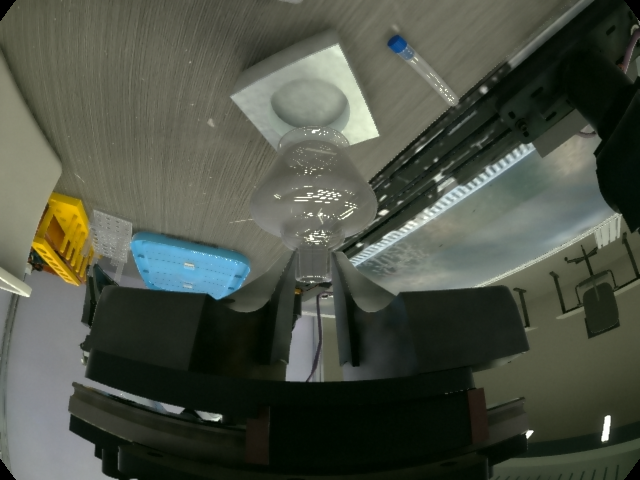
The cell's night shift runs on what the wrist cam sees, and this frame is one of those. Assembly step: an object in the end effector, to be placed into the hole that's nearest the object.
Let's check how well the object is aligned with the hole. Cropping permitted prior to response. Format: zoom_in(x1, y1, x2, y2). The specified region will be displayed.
zoom_in(160, 30, 450, 320)
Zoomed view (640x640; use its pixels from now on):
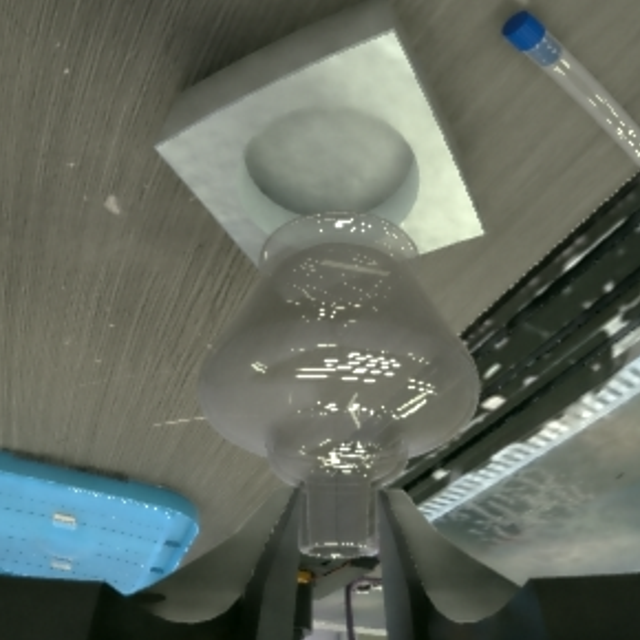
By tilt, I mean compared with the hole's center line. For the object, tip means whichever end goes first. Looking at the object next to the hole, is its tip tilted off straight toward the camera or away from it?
Its tip is tilted off toward the camera.
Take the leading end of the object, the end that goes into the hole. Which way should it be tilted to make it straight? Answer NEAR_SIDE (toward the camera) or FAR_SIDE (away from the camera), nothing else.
FAR_SIDE
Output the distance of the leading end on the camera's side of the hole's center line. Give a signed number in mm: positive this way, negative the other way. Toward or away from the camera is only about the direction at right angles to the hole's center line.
-9.5
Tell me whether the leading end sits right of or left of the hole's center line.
right
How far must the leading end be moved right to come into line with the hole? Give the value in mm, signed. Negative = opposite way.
-4.1
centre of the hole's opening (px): (327, 184)
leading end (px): (339, 261)
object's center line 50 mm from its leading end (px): (337, 405)
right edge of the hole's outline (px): (419, 187)
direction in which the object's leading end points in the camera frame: [0.00, -0.95, 0.32]
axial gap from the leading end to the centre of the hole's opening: 29.2 mm
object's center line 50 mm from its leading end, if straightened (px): (340, 388)
